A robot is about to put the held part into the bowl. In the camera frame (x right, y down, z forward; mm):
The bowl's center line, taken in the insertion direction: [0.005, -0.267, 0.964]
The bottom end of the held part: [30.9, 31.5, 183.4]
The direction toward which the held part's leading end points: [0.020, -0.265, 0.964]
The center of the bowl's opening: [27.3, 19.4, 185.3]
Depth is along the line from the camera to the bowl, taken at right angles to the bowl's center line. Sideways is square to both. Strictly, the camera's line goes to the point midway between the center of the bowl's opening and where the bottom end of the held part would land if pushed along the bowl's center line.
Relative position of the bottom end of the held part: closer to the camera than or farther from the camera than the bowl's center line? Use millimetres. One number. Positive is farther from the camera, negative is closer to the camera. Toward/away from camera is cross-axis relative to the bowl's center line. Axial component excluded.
+11.7
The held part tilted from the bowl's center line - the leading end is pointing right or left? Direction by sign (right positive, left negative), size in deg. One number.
+1
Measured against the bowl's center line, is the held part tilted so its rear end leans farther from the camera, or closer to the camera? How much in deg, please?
0°
